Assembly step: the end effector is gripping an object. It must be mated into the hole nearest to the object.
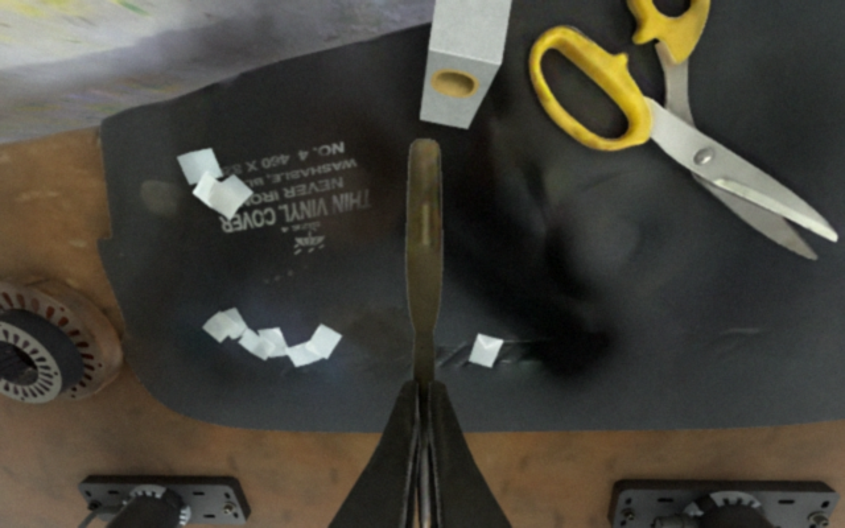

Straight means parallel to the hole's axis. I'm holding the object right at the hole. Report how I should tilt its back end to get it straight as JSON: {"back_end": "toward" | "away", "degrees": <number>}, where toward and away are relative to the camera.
{"back_end": "away", "degrees": 11}
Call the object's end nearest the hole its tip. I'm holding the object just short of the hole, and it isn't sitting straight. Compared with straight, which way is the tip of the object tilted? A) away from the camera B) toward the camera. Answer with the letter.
A
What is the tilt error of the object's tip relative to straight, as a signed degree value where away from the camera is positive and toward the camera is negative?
+11°
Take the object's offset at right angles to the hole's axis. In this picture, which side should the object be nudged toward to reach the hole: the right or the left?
It should be nudged toward the right.
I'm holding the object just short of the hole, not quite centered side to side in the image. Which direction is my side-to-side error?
Leftward.
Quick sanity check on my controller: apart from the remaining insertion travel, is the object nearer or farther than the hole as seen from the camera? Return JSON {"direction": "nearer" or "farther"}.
{"direction": "nearer"}
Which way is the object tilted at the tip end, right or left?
Left
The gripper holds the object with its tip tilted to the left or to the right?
The tip is tilted to the left.
